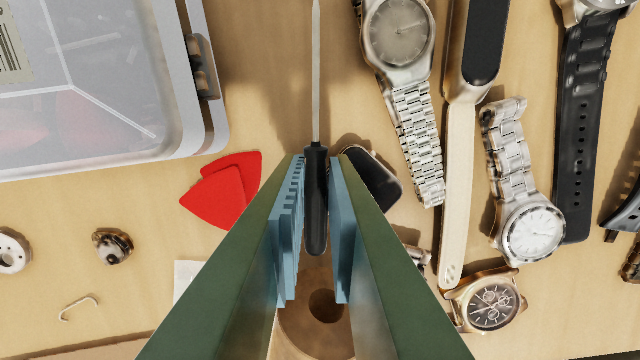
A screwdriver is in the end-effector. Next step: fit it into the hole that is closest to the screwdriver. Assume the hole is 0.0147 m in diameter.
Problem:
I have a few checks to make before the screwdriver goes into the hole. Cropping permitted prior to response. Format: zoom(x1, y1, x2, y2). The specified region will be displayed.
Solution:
zoom(190, 120, 430, 360)
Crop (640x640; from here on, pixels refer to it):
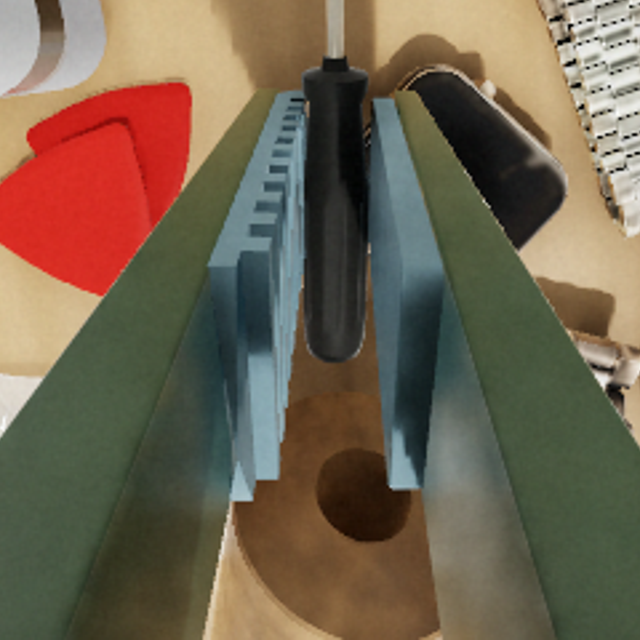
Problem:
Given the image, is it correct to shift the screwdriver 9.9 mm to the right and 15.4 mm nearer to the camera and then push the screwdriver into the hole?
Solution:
No. Tilt the screwdriver's rear end 10° to the right and 2° further from the camera, pivoting on its leading end. Then make that move, and push it straight in.
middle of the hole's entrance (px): [363, 491]
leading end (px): [334, 348]
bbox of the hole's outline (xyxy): [315, 448, 411, 542]
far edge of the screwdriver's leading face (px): [340, 330]
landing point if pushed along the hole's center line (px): [323, 396]
